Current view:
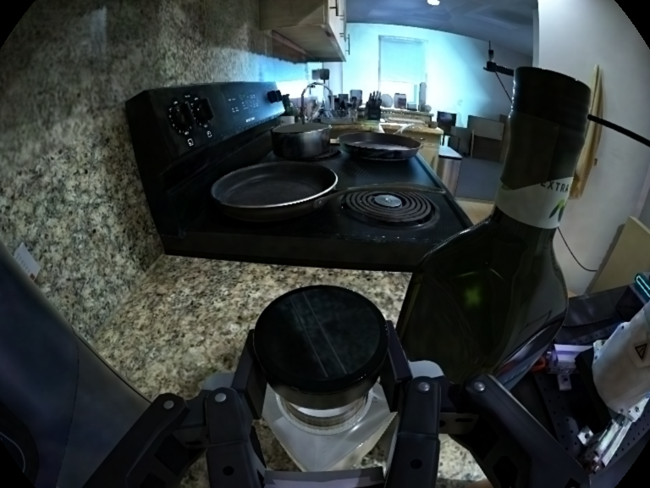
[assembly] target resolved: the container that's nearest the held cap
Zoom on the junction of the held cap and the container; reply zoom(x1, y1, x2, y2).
zoom(250, 270, 430, 450)
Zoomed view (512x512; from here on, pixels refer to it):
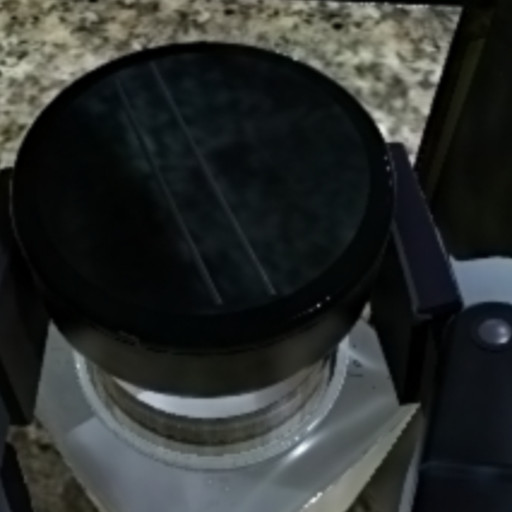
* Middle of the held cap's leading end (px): (205, 241)
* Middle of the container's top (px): (209, 303)
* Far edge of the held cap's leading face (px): (198, 116)
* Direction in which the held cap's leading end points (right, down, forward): [0.01, 0.84, 0.54]
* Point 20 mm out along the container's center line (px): (206, 249)
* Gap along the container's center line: 23.9 mm
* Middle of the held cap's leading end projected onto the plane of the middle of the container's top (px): (208, 307)
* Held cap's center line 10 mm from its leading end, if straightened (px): (203, 206)
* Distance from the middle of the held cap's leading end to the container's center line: 0.9 mm
